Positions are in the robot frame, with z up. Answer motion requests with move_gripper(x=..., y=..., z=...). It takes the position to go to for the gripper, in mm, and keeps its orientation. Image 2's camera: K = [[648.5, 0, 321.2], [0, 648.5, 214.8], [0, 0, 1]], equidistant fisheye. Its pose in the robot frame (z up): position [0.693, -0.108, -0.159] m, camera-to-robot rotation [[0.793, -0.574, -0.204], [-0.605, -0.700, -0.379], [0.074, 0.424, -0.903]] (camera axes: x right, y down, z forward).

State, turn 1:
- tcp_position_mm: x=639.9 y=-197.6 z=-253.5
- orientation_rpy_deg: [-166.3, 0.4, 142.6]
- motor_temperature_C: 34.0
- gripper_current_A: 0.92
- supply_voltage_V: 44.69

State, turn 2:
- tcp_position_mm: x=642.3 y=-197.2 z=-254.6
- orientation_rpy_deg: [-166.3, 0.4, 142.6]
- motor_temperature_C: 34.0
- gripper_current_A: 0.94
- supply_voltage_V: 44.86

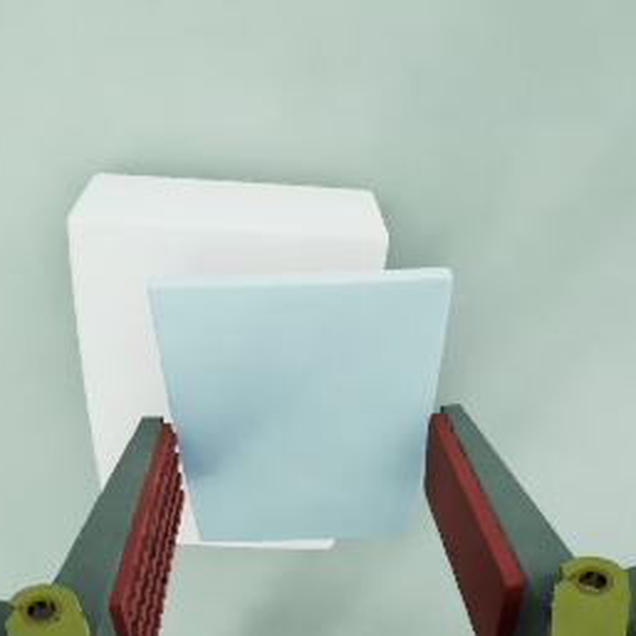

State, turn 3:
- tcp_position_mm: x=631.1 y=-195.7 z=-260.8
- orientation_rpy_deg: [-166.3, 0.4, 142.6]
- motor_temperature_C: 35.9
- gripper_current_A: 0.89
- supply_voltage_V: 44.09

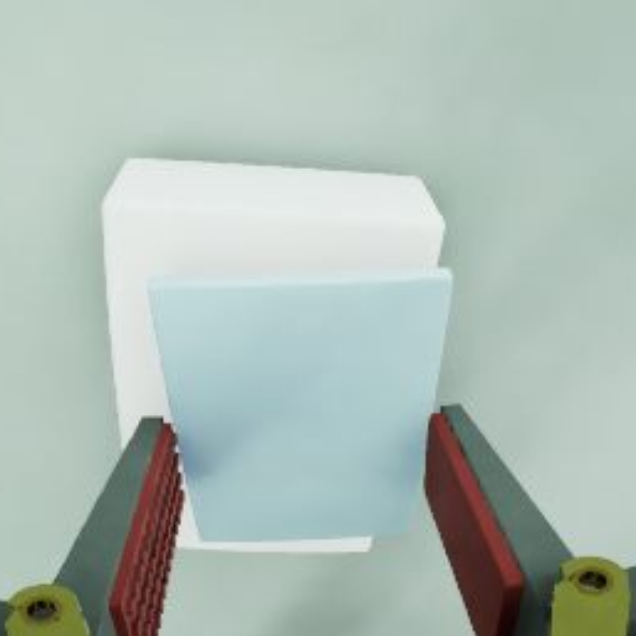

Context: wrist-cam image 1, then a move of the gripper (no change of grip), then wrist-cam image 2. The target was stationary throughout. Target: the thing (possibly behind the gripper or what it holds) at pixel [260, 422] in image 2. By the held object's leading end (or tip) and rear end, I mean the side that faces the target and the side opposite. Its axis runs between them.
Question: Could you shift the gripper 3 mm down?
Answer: move_gripper(x=631.1, y=-195.7, z=-263.8)
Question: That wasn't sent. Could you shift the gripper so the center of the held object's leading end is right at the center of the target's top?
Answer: move_gripper(x=623.0, y=-190.9, z=-264.5)
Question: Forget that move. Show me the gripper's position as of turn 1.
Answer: x=639.9 y=-197.6 z=-253.5
